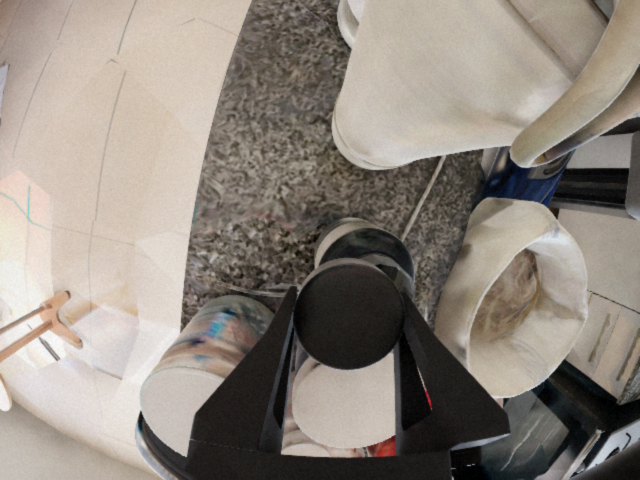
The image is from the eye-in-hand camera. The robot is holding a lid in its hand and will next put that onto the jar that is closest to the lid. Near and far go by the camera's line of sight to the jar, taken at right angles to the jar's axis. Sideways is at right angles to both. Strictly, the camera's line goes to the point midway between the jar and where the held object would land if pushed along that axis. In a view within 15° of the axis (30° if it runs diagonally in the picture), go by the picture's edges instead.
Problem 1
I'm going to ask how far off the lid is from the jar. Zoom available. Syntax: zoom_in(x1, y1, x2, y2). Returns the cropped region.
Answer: zoom_in(210, 170, 480, 440)
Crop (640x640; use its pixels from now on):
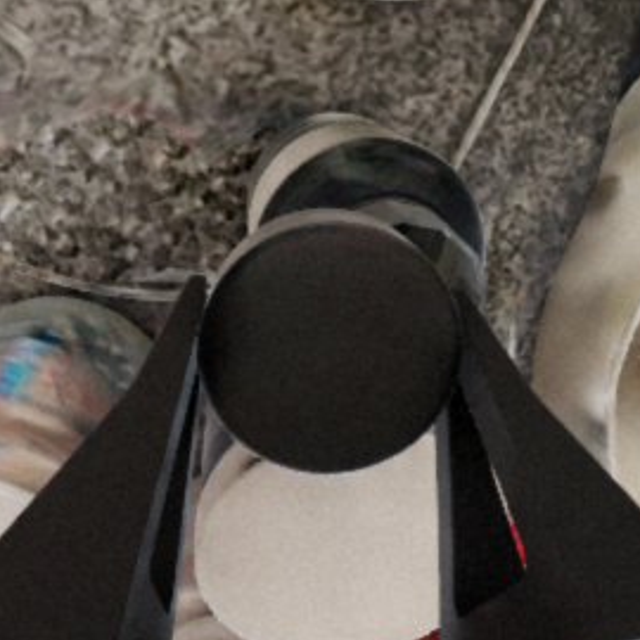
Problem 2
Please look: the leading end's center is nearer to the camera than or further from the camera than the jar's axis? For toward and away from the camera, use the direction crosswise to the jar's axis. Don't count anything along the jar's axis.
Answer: Nearer
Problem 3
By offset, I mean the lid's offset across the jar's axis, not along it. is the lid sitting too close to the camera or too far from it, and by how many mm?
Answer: too close to the camera, 12 mm
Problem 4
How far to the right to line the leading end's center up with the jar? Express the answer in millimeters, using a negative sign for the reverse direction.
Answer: 16
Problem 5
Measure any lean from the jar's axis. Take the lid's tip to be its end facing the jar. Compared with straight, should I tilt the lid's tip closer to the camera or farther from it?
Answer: Closer to the camera.
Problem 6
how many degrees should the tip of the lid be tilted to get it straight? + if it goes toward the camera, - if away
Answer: +6°
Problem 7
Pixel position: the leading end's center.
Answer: [323, 325]
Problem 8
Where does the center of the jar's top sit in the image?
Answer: [401, 305]
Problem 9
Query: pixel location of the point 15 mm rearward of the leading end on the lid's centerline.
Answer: [331, 349]
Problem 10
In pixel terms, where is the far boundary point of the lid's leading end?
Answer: [372, 420]
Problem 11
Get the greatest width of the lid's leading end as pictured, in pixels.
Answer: 235
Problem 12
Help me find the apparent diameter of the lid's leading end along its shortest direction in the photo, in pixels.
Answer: 223
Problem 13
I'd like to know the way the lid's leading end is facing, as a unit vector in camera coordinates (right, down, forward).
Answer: [0.00, -0.07, 1.00]
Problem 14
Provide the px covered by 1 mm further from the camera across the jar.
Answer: 4.0
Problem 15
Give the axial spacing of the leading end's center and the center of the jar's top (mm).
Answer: 18
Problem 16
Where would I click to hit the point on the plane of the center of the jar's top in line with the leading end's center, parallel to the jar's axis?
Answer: [313, 294]
